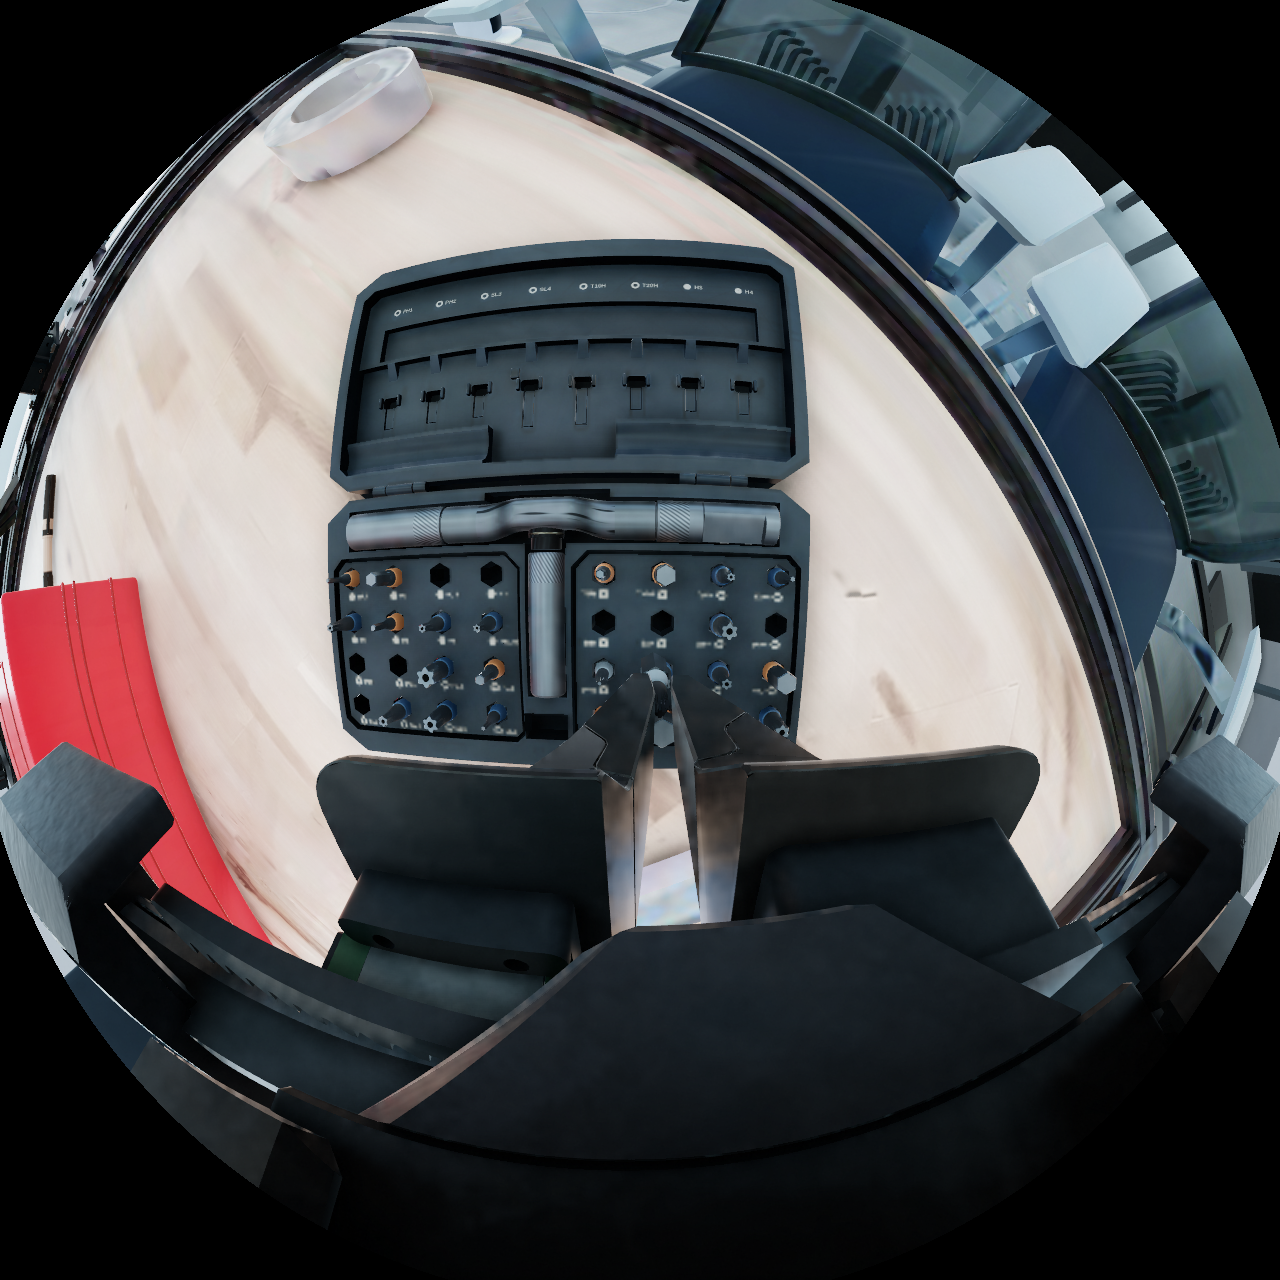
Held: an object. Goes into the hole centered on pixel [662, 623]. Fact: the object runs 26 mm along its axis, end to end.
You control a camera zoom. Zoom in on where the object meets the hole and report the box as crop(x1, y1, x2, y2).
crop(570, 580, 710, 720)
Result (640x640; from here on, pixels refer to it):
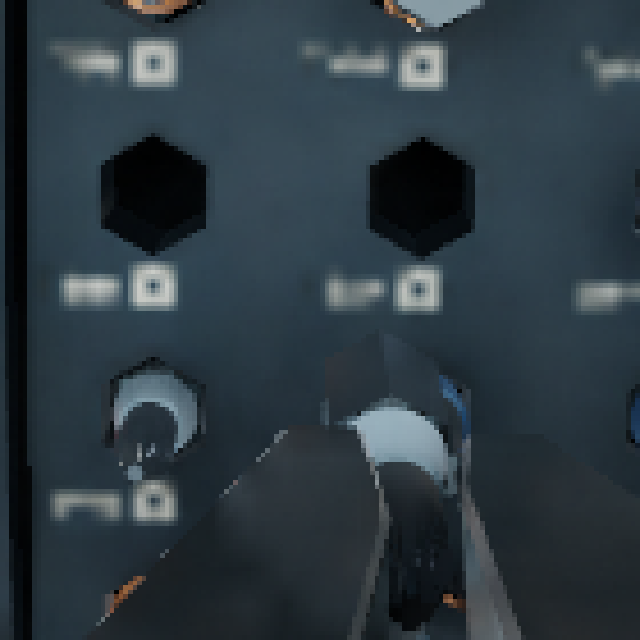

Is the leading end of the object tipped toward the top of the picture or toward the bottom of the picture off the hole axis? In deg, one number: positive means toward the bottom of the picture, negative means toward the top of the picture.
-12

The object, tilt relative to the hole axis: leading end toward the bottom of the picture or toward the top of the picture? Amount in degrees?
Up, 12°

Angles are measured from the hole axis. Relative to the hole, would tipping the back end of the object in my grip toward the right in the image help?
No

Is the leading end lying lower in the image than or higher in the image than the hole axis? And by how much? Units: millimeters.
Lower, 7.9 mm

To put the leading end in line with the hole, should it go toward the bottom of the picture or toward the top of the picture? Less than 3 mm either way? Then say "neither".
Up
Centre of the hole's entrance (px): (422, 198)
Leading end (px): (377, 384)
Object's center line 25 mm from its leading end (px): (410, 606)
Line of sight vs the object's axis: 25°
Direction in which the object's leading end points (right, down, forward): [-0.03, -0.36, 0.93]
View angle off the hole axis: 8°

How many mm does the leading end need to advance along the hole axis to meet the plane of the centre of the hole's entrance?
Can't tell exactly from nearly end-on: probably 18 to 33 mm. A look from the side would help.
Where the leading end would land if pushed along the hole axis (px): (369, 314)
